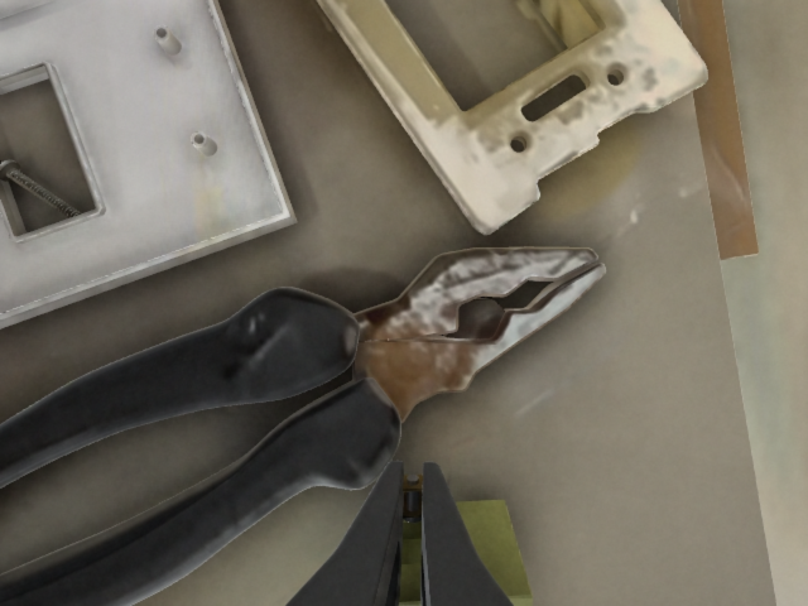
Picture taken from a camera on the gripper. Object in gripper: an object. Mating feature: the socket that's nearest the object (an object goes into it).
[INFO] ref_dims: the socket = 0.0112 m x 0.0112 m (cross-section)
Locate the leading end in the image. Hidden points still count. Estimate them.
(413, 519)

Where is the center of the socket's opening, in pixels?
(414, 541)

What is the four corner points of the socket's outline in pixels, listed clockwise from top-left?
(390, 523), (435, 520), (440, 562), (390, 564)

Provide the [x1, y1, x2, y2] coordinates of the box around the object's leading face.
[401, 512, 424, 526]

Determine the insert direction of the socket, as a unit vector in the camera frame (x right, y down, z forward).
[0.02, 0.90, 0.43]

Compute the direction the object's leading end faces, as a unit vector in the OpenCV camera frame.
[0.01, 0.98, 0.22]

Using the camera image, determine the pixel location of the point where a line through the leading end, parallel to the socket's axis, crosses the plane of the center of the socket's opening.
(413, 554)

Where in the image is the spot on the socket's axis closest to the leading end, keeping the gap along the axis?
(413, 507)

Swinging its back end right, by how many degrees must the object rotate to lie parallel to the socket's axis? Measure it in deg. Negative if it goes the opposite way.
0

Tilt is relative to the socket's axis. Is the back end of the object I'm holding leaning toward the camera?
No.

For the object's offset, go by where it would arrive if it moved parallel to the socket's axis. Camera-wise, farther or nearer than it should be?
Nearer

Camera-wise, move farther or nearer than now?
Farther

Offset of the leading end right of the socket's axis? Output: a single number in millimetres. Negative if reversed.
0

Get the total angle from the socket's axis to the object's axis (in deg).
13°
